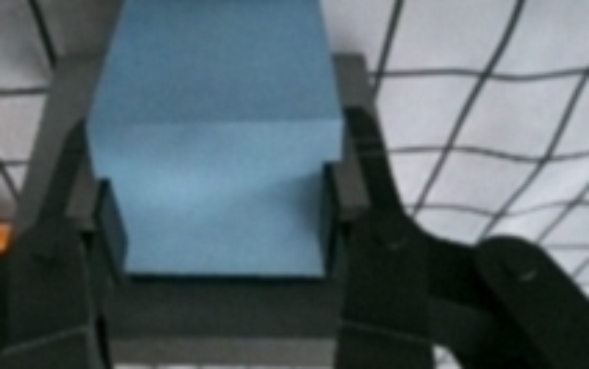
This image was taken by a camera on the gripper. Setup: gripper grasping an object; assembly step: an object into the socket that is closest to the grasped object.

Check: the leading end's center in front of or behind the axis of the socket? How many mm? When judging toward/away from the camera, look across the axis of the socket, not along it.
in front, 2.7 mm
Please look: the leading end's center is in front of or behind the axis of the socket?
in front
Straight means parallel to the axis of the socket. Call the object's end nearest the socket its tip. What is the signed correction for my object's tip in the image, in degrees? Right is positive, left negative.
-2°
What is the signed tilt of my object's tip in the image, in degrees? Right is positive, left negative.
2°
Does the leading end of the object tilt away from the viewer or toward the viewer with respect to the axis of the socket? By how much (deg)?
toward, 8 degrees
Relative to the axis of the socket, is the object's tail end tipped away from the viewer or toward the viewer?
away
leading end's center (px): (224, 189)
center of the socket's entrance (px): (224, 192)
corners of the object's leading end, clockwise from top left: (142, 123), (312, 123), (333, 277), (112, 273)
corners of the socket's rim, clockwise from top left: (141, 118), (309, 119), (331, 286), (120, 283)
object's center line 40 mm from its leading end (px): (218, 70)
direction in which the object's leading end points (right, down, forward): [0.06, 0.76, 0.65]
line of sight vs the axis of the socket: 32 degrees
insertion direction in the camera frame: [0.02, 0.66, 0.75]
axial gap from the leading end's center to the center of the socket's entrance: 6.0 mm
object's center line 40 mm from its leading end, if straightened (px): (225, 87)
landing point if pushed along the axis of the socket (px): (224, 201)
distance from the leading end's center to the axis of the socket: 2.7 mm
